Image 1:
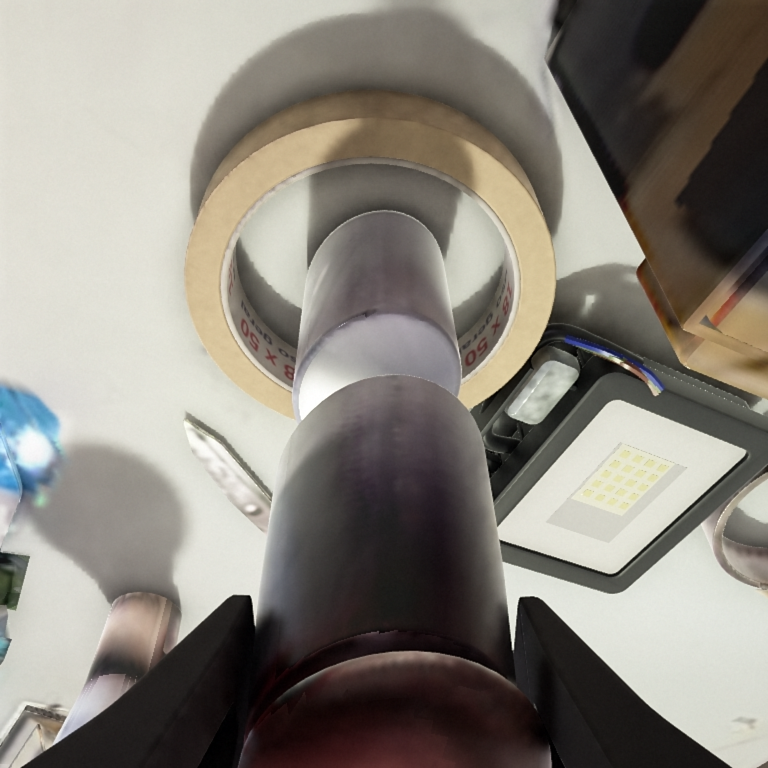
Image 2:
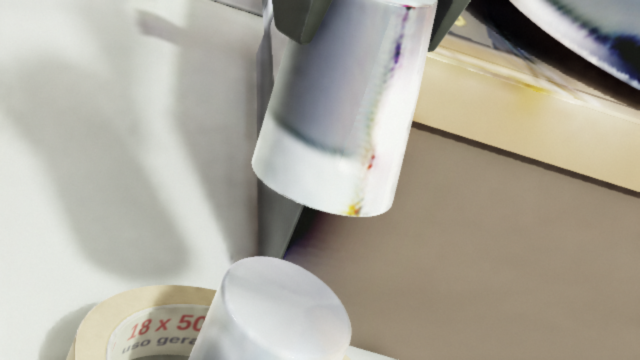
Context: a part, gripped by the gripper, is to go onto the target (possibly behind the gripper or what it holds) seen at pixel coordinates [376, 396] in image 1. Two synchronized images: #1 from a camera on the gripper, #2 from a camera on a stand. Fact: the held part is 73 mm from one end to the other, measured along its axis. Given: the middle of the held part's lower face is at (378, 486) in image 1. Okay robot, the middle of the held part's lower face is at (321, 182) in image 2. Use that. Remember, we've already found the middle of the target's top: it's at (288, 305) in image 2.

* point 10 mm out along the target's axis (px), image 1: (376, 424)
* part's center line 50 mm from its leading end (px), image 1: (379, 696)
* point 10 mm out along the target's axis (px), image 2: (300, 277)
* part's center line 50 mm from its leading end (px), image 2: (366, 11)
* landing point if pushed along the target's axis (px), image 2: (275, 286)
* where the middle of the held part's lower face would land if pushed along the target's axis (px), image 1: (376, 368)
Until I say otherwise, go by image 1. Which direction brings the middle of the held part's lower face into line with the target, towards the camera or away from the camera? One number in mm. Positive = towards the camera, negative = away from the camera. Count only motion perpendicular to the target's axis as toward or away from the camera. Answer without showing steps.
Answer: -8.5
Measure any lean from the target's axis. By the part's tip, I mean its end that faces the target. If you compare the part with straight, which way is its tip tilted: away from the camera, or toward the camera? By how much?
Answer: Away from the camera, 13 degrees
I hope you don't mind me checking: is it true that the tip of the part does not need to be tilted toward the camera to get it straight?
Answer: No
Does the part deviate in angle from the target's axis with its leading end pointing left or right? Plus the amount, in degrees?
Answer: right, 1°
